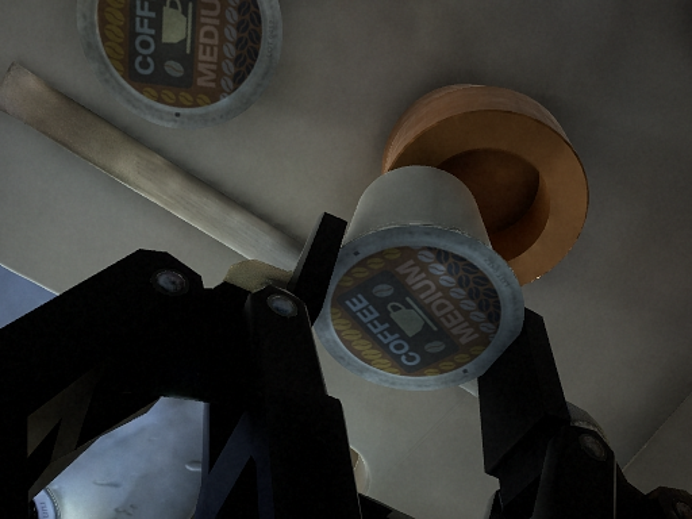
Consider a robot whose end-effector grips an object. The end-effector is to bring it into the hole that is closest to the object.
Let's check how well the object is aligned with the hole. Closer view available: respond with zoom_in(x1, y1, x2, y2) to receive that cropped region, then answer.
zoom_in(170, 30, 570, 430)
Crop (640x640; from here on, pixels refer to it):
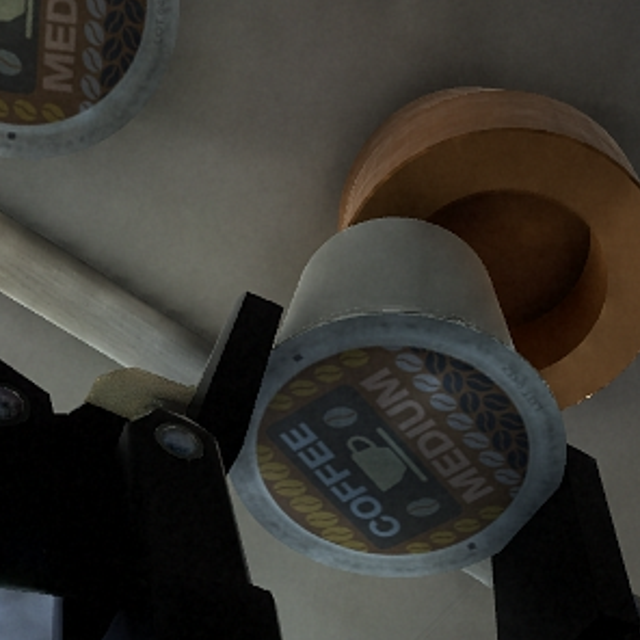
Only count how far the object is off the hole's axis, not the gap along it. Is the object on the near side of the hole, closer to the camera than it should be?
Yes
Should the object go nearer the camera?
No
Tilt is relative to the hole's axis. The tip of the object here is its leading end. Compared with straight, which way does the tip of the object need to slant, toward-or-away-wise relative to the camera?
Away from the camera
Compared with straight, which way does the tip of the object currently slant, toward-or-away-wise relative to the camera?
Toward the camera
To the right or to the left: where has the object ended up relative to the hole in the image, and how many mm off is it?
To the left, 19.7 mm
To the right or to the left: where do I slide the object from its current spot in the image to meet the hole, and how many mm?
To the right, 19.7 mm
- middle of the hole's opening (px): [497, 289]
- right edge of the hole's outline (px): [608, 281]
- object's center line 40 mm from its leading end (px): [391, 438]
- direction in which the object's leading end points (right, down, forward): [0.11, -0.57, 0.82]
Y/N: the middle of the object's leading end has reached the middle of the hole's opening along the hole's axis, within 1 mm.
no
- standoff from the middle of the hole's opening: 10.3 mm
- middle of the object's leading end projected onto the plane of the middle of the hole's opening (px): [394, 280]
